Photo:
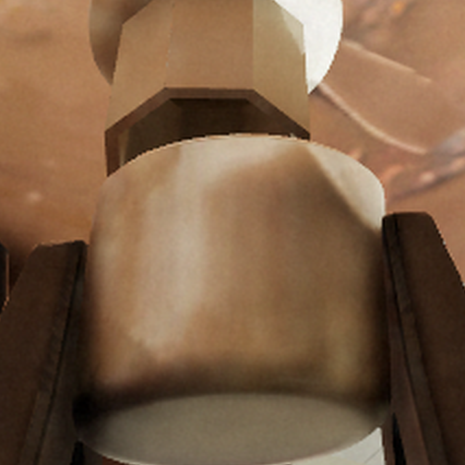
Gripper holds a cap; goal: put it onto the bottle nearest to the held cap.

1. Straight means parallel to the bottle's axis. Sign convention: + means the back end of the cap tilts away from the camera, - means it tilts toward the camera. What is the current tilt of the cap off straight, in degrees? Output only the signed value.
+16
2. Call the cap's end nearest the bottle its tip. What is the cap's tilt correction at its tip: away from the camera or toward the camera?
The tip needs 16° away from the camera.
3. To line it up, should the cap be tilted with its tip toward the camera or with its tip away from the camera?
Tilt it 16° with its tip away from the camera.
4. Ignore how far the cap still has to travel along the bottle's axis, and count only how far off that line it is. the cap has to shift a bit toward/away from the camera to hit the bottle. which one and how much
away, 3 mm
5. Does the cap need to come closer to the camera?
No.
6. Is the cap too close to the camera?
Yes.
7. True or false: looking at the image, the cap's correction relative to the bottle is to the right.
False
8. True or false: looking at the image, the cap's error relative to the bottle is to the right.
True
